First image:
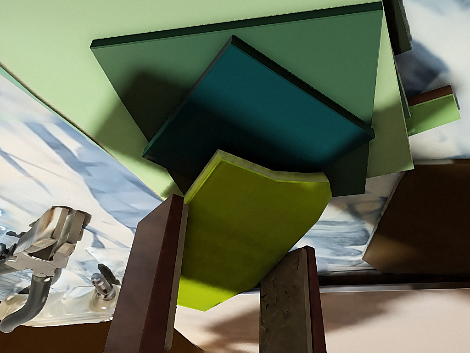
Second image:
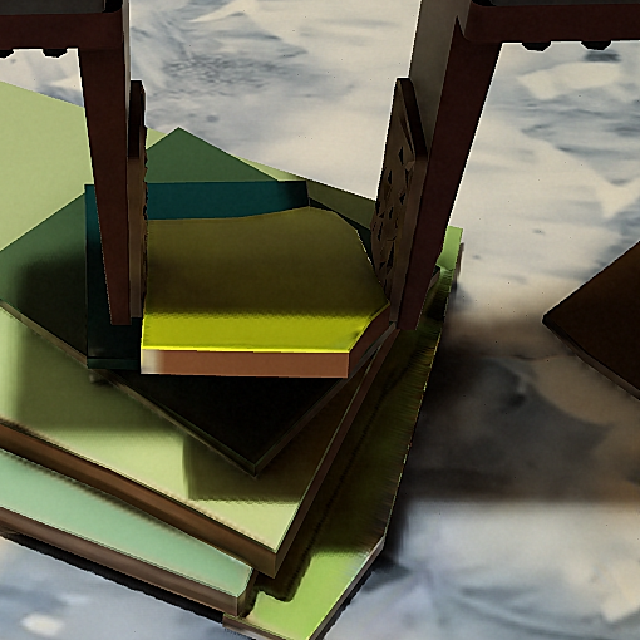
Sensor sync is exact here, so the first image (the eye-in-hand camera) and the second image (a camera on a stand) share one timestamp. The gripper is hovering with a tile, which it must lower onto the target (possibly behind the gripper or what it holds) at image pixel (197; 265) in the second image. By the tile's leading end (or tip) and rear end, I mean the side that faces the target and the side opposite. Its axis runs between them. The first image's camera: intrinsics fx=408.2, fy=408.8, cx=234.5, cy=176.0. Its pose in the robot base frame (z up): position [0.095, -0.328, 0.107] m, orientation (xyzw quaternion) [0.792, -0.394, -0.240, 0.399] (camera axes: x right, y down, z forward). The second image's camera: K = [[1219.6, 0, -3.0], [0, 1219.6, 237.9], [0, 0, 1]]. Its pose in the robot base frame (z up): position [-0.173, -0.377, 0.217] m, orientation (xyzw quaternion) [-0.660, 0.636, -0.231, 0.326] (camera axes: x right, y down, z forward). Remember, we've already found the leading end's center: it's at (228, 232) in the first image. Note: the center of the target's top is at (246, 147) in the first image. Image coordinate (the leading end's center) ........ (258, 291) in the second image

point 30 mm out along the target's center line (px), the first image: (241, 237)
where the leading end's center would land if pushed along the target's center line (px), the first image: (231, 192)
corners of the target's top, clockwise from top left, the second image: (84, 182), (309, 178), (333, 363), (71, 362)
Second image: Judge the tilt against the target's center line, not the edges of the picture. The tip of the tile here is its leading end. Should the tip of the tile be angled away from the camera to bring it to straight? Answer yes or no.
yes
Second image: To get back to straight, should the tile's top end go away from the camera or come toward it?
Toward
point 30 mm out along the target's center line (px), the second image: (197, 157)
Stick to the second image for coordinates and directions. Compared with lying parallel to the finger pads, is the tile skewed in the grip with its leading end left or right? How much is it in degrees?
0°
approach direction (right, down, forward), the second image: [0.11, 0.72, 0.68]
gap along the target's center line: 16.0 mm
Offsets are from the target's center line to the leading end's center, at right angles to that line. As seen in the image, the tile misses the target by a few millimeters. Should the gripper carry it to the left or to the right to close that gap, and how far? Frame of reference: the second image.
To the left, 12.3 mm
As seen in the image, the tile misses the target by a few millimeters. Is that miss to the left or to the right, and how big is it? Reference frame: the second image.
To the right, 12.3 mm
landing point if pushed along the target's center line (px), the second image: (255, 347)
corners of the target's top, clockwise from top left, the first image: (231, 43), (377, 138), (256, 210), (131, 156)
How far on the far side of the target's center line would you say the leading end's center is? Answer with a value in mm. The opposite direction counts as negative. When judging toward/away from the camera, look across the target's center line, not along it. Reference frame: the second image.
-22.8
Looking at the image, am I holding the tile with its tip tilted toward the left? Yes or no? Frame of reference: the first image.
Yes
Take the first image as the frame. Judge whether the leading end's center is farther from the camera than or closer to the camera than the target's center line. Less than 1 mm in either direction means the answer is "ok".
farther
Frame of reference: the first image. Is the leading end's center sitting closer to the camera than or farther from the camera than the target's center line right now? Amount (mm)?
25.7 mm farther
